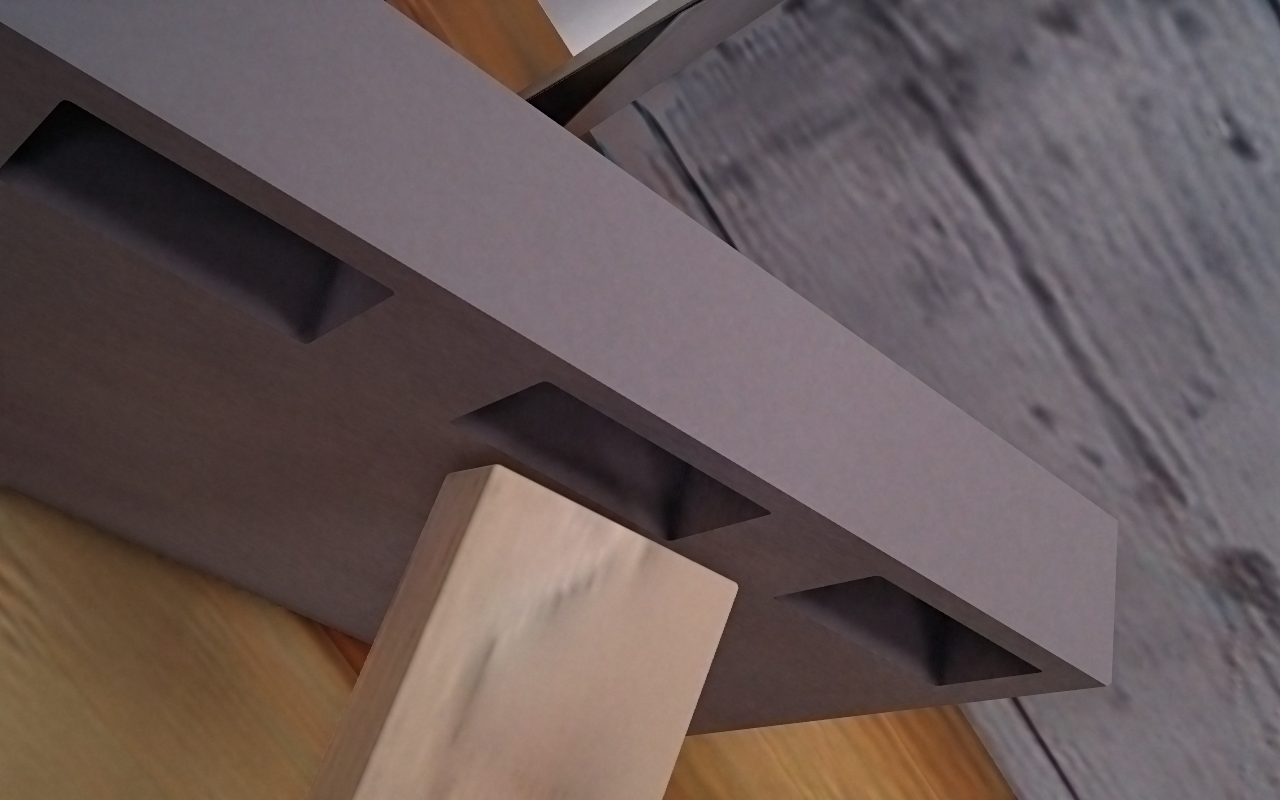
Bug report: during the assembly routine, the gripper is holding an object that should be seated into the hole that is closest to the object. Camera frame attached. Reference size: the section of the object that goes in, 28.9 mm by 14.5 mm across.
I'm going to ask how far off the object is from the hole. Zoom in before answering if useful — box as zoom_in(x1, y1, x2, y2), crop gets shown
zoom_in(270, 150, 920, 800)
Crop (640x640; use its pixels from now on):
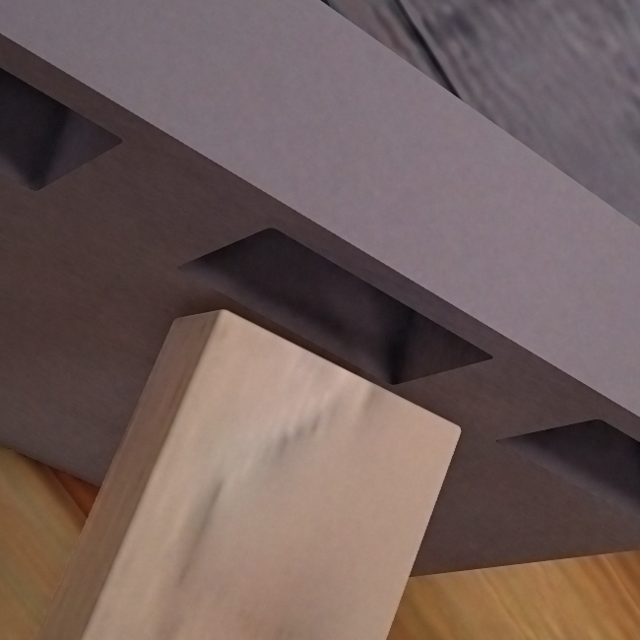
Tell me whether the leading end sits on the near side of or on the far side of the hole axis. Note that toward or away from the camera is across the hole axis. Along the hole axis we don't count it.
far side
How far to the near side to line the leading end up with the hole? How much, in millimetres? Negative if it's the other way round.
1.8
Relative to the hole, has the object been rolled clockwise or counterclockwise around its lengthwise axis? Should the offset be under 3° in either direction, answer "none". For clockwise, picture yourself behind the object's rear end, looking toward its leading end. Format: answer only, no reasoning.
counterclockwise
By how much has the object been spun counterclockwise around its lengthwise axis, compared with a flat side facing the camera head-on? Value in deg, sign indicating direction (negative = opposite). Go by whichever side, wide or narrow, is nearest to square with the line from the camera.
-22
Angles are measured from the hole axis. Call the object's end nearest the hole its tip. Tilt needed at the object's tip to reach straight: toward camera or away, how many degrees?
Away, 11°
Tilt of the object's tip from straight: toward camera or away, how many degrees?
Toward, 11°
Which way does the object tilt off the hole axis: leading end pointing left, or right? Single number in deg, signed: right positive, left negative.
9
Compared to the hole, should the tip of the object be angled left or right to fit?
Left.
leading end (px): (318, 370)
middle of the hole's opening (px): (337, 313)
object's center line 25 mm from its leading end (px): (225, 603)
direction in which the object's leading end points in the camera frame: [0.36, -0.89, 0.29]
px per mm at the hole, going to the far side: 4.1
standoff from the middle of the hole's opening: 6.0 mm
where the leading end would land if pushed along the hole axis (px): (330, 319)
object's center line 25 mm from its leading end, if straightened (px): (264, 608)
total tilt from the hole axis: 14°
